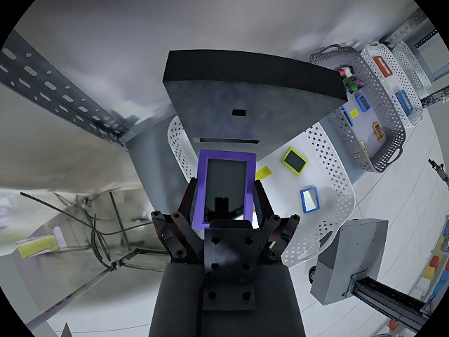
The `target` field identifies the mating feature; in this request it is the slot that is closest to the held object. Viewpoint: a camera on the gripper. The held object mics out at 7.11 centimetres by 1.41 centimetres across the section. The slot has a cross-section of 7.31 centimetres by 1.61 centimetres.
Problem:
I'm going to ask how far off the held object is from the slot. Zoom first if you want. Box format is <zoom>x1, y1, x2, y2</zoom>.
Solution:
<zoom>150, 100, 290, 240</zoom>
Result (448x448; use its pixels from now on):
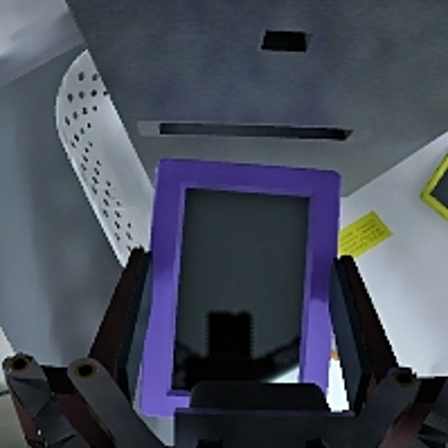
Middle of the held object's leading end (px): (249, 165)
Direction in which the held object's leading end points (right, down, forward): [0.07, -0.99, 0.11]
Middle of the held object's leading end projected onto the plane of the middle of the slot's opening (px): (249, 137)
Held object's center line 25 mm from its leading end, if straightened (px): (248, 229)
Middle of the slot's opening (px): (256, 131)
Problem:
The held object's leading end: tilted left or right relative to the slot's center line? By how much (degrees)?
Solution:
Right, 3.2°
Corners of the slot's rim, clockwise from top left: (157, 122), (355, 129), (345, 140), (160, 134)
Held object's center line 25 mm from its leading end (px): (245, 229)
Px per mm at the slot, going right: 2.7
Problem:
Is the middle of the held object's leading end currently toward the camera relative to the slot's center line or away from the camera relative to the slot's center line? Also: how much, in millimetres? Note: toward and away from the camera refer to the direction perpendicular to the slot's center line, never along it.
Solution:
Can't tell exactly from this view: probably between 2.0 mm away and 15.0 mm away. I'd look again from closer, or from another side.
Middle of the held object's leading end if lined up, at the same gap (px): (255, 160)
